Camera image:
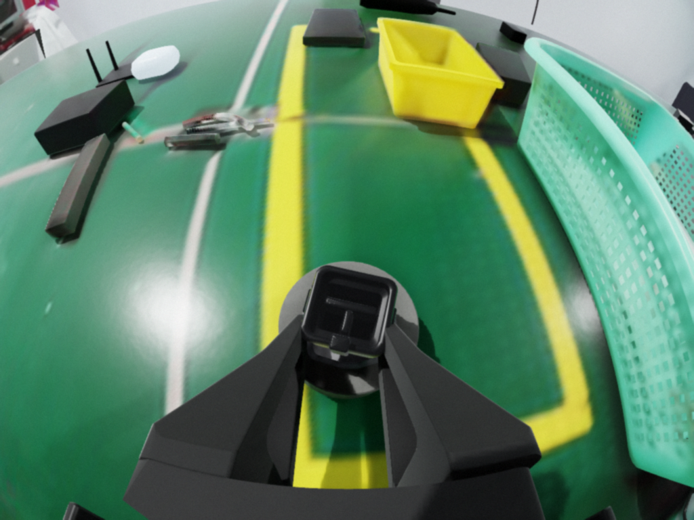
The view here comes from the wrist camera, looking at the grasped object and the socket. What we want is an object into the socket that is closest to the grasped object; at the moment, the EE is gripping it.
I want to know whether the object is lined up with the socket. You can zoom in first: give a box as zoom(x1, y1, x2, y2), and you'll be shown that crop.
zoom(290, 260, 430, 400)
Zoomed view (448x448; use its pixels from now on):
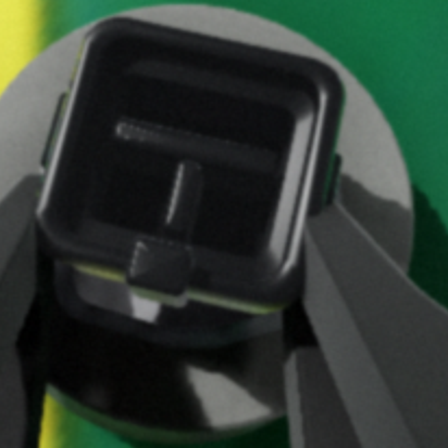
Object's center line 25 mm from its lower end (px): (190, 151)
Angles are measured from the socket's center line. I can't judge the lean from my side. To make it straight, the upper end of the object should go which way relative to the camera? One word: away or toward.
away
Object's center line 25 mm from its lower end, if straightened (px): (211, 127)
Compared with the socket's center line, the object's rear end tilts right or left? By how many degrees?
Left, 4°
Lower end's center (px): (193, 198)
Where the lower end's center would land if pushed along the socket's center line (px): (191, 207)
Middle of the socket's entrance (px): (192, 202)
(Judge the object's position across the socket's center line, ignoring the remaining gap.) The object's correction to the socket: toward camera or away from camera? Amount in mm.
Away from camera, 1 mm.
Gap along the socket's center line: 4 mm
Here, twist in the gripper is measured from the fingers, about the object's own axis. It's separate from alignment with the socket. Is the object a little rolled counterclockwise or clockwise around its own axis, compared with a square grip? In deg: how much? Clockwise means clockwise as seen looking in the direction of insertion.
Clockwise, 13°
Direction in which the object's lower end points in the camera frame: [0.02, 0.39, 0.92]
